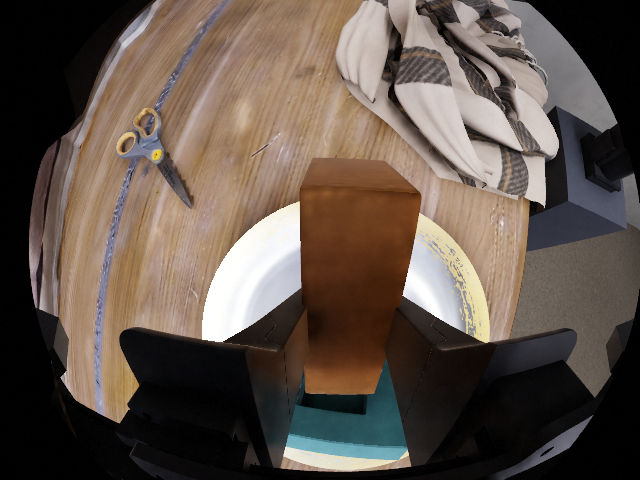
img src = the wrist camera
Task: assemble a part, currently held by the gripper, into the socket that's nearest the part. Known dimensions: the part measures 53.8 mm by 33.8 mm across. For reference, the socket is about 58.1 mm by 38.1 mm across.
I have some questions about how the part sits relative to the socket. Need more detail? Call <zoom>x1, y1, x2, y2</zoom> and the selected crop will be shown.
<zoom>110, 110, 480, 480</zoom>
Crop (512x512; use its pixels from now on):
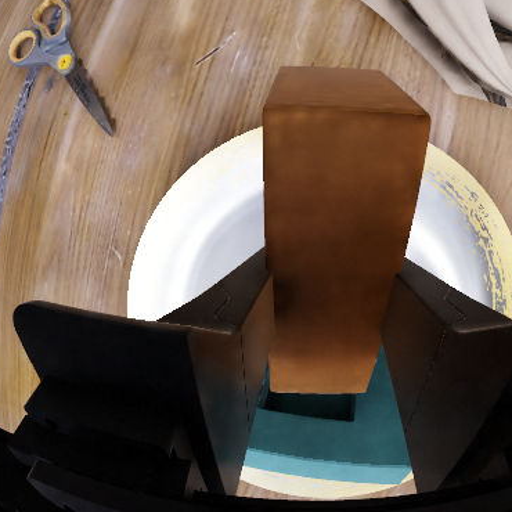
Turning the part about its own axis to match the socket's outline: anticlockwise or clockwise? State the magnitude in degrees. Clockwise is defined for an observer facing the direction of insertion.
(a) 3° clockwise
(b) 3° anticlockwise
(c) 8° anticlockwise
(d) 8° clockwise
d
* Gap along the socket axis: 17.3 mm
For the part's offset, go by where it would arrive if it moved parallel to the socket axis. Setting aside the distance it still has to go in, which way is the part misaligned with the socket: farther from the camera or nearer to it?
Nearer
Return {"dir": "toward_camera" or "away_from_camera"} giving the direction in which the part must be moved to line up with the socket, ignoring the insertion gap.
{"dir": "away_from_camera"}
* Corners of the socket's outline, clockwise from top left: [285, 307], [361, 316], [354, 422], [256, 408]
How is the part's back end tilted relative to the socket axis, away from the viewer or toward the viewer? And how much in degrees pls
0°
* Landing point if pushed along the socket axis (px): [314, 362]
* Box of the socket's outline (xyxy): [256, 307, 361, 422]
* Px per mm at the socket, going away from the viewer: 1.8
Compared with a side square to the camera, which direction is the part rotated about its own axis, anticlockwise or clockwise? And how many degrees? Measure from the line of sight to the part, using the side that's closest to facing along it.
Anticlockwise, 6°
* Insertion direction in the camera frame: [-0.02, 0.89, 0.45]
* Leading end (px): [317, 338]
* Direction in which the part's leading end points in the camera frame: [-0.02, 0.89, 0.45]
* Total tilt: 0°
